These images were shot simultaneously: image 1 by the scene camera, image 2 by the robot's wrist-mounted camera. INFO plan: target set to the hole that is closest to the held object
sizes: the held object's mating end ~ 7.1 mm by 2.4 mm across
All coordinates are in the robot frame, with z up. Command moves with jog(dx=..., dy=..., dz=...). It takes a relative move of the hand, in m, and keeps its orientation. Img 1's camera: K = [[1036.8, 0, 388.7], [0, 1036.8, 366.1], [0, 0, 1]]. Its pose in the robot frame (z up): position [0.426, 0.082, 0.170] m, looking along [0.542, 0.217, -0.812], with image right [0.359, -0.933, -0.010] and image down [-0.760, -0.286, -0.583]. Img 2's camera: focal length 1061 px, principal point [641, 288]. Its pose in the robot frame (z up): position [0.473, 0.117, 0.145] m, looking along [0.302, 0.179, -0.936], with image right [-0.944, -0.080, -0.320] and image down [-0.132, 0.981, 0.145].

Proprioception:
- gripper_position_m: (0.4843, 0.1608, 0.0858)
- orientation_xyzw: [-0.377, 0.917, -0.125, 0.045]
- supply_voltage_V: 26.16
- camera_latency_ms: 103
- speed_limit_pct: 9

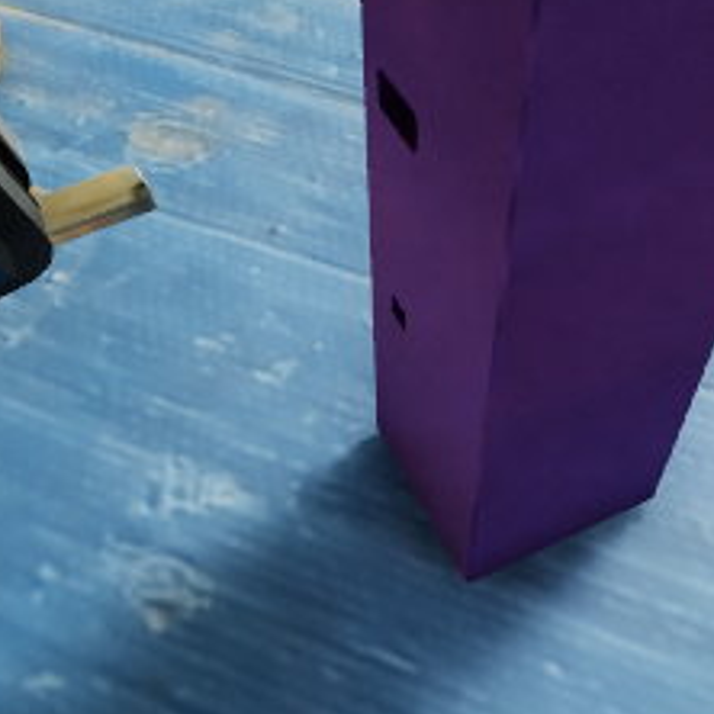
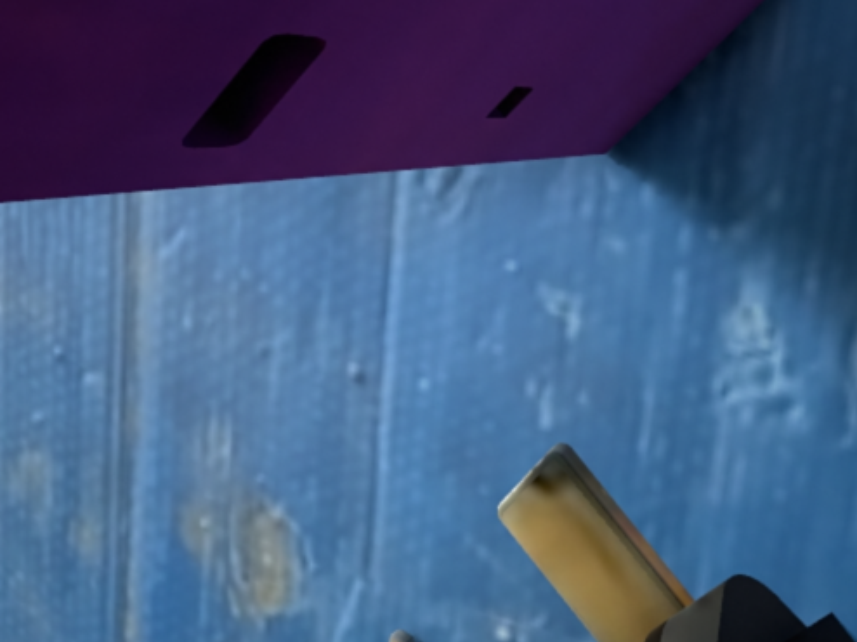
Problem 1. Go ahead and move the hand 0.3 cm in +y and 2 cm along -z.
jog(dx=0.0000, dy=0.0030, dz=-0.0200)
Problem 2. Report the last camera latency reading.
103 ms
